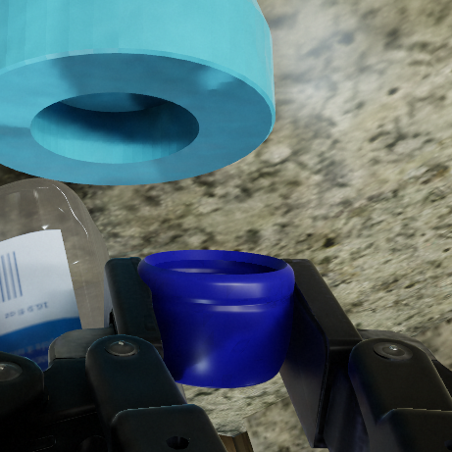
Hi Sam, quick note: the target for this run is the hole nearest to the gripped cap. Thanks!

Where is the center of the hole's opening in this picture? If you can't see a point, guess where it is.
(114, 131)
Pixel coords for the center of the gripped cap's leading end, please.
(214, 260)
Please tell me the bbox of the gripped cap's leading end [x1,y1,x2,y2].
[137, 248, 294, 275]
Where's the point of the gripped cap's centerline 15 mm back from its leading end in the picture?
(211, 334)
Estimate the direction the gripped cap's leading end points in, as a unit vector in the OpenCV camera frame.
[0.01, -0.99, -0.17]
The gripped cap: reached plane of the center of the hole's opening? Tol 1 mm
No
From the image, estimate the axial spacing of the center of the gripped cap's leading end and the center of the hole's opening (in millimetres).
30.8
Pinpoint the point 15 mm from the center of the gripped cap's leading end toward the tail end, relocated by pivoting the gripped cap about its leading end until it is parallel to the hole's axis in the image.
(216, 335)
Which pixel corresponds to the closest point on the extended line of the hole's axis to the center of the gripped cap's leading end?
(112, 268)
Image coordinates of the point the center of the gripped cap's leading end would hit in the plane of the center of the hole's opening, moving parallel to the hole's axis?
(211, 118)
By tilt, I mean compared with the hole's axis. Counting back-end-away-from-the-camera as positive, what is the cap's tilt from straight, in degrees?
25 degrees
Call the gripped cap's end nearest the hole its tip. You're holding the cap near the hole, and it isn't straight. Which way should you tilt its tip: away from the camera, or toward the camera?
away
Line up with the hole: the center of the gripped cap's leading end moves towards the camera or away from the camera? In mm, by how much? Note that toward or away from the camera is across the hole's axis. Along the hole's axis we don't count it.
5.6 mm away
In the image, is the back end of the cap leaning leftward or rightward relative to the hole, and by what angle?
Leftward, 2°
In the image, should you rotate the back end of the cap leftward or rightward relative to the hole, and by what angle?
Rightward, 2°
